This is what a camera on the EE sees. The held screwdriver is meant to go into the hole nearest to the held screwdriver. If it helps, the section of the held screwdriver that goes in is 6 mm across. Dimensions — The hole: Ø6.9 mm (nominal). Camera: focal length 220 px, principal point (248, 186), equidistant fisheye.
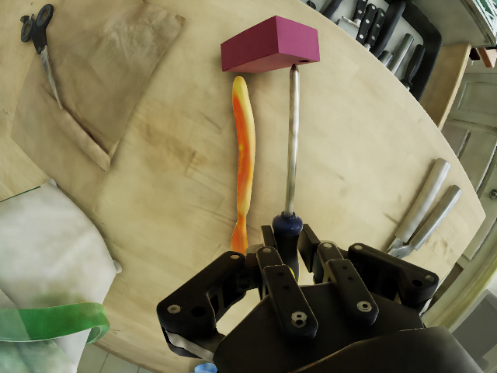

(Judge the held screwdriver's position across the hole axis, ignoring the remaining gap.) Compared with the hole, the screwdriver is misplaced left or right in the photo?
Left
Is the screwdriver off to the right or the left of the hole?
It's off to the left.
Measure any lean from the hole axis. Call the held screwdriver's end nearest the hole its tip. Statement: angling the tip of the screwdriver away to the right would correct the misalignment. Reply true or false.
false
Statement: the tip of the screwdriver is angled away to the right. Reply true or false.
true
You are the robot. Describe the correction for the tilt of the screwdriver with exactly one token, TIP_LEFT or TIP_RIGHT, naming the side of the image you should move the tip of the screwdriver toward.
TIP_LEFT
